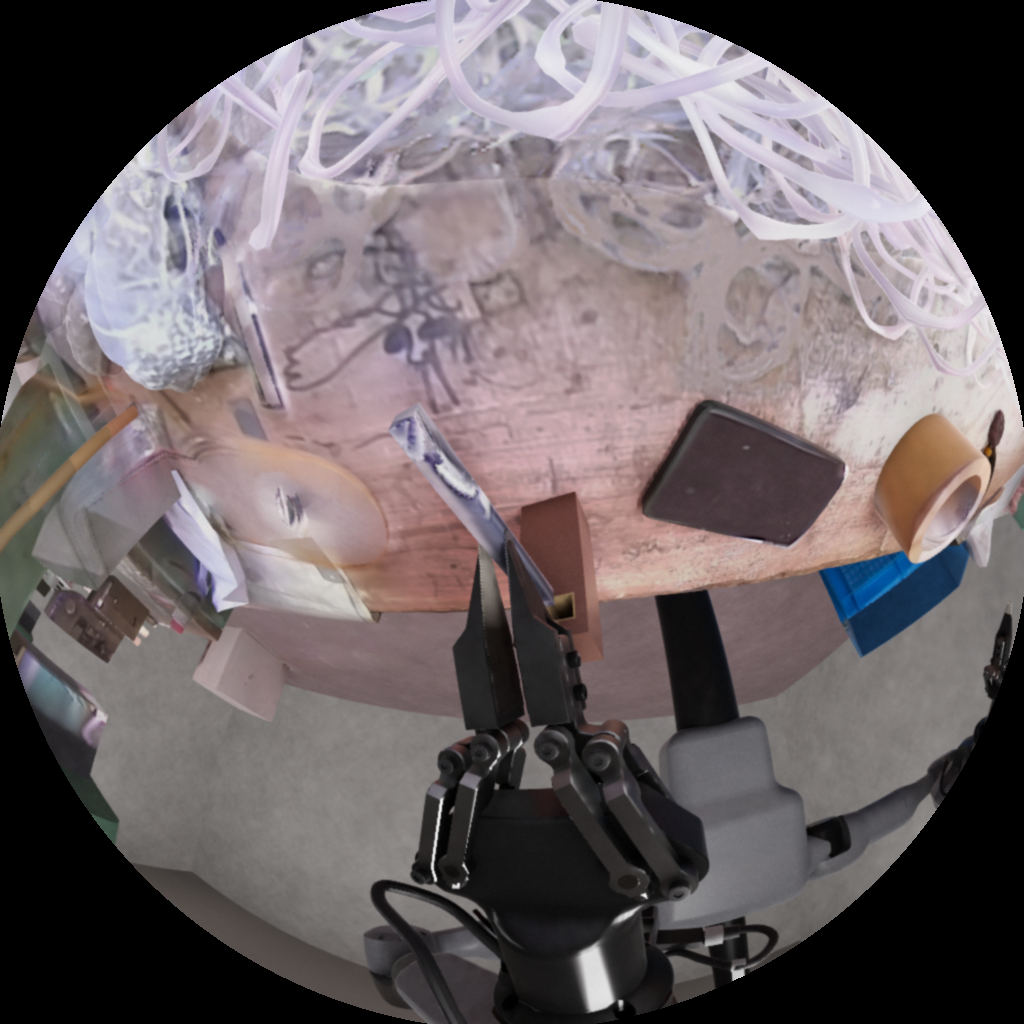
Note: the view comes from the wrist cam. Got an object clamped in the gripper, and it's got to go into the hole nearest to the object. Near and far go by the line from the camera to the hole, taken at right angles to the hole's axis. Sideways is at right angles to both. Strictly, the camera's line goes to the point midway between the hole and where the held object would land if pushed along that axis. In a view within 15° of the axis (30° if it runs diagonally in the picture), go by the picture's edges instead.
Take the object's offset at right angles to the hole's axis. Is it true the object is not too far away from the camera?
No
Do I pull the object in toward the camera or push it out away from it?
Pull it in toward the camera, 4.6 mm.
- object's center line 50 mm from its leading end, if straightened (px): x=492, y=519
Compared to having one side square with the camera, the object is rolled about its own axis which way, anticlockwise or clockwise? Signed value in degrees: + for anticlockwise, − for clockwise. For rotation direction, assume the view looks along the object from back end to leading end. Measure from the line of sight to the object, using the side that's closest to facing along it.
-28
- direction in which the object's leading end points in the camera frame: [0.44, 0.64, 0.63]
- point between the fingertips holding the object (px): x=494, y=529
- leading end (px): x=545, y=599
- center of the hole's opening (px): x=559, y=607
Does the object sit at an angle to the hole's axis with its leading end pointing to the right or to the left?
right
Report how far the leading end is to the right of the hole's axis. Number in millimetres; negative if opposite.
-3.4
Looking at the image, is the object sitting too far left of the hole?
Yes
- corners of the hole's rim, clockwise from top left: x=547, y=599, x=572, y=594, x=573, y=616, x=547, y=621
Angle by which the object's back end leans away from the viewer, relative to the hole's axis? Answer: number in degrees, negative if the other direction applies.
-2
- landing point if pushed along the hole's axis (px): x=548, y=604
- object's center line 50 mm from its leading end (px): x=486, y=525
